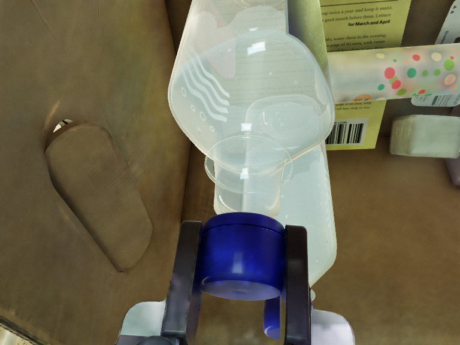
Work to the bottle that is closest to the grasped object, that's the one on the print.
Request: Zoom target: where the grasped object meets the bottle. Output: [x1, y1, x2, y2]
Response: [160, 160, 310, 310]
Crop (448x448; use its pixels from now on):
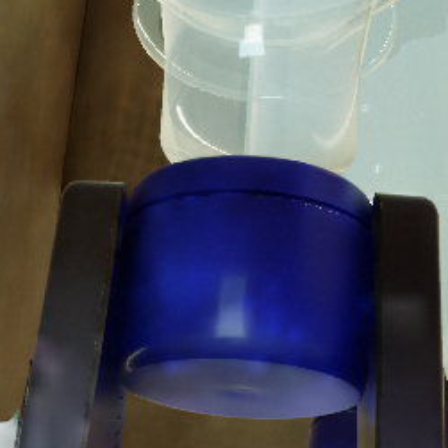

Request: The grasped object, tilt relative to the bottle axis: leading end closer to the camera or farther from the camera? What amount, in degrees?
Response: closer, 8 deg

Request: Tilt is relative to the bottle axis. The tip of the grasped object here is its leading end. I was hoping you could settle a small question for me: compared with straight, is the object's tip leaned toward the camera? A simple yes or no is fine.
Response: Yes

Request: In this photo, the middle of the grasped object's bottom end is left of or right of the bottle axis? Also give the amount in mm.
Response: 0 mm

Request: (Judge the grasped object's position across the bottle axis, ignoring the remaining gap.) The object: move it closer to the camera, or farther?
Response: Closer

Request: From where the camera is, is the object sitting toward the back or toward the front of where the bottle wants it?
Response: back

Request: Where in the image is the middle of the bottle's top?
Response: [257, 146]

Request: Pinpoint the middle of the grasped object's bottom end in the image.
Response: [251, 203]

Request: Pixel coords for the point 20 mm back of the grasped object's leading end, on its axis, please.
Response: [242, 375]

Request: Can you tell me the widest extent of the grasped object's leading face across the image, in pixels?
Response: 243 px

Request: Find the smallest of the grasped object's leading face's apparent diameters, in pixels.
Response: 95 px

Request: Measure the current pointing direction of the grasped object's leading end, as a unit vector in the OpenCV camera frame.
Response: [0.07, -0.86, 0.51]

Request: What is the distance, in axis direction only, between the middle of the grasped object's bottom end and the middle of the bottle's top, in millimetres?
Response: 4 mm

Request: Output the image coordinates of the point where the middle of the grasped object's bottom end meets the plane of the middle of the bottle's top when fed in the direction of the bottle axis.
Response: [253, 173]

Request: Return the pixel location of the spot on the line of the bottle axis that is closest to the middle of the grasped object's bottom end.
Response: [255, 176]
